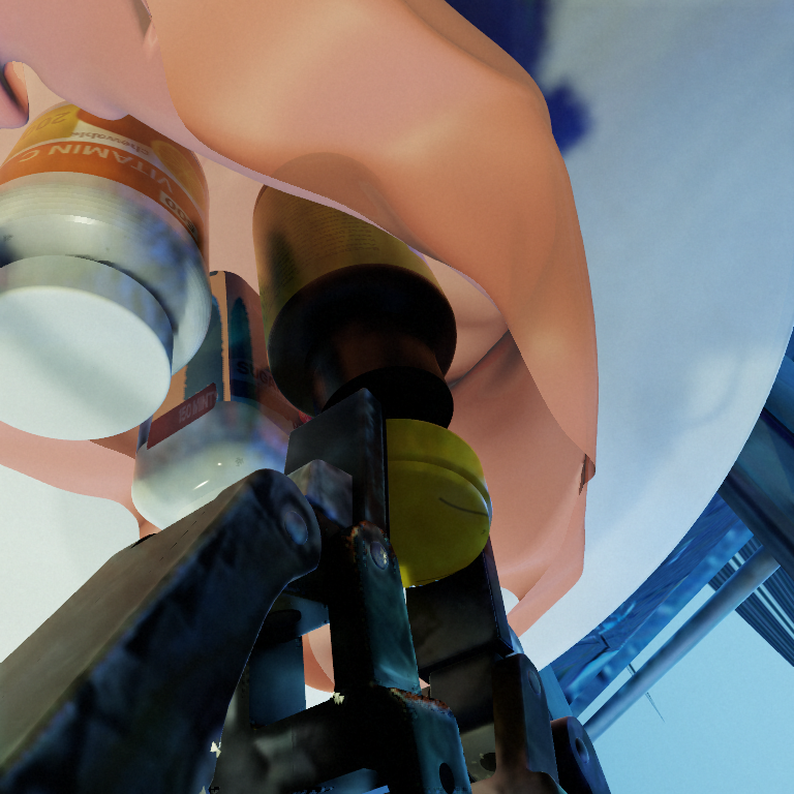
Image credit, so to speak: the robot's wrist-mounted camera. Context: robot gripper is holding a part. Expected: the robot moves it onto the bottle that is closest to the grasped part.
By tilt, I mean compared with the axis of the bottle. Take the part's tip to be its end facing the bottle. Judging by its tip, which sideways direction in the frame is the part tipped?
Right
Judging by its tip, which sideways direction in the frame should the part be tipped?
Left
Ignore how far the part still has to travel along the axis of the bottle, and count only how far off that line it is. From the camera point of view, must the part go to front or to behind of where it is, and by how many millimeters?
To front, 11.8 mm
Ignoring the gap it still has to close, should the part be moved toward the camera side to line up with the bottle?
Yes
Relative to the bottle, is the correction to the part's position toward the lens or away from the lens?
Toward the lens
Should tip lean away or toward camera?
toward
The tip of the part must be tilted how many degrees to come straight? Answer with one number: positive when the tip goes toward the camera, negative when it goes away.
+6.2°
